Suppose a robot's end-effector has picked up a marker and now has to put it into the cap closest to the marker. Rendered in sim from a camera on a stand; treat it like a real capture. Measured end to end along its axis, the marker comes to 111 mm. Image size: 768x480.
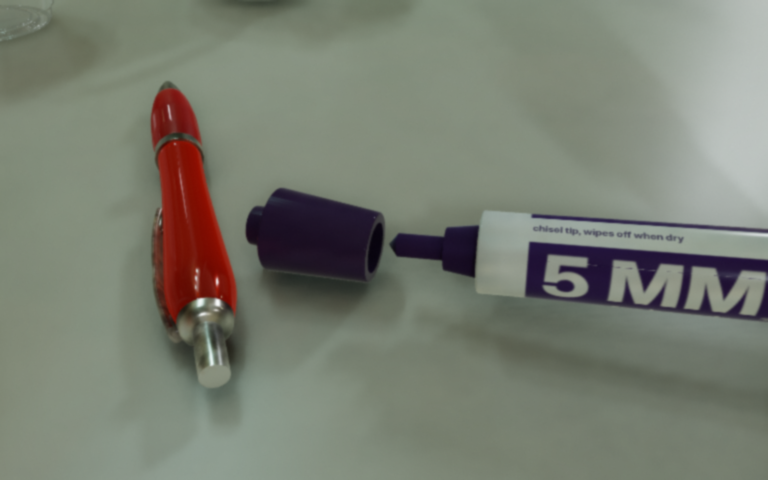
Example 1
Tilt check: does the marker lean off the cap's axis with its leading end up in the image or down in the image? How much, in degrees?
down, 6°

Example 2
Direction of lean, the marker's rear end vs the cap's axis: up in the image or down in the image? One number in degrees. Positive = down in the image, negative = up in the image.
-6

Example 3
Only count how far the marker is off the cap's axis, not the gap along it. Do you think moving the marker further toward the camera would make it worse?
Yes

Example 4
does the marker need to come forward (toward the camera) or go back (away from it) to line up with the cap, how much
back, 3.6 mm

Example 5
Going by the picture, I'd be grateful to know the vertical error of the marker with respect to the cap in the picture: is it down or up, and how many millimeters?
Up, 1.3 mm

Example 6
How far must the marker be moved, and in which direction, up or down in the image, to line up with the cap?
1.3 mm down

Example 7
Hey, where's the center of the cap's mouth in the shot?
(375, 247)

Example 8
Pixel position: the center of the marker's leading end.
(388, 244)

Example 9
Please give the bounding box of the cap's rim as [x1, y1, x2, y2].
[367, 222, 382, 273]

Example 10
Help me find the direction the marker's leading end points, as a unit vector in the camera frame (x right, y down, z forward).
[-0.97, -0.08, 0.22]

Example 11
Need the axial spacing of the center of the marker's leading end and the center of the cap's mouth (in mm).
3.6 mm

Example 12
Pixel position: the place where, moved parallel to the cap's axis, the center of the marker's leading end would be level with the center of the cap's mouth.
(372, 241)
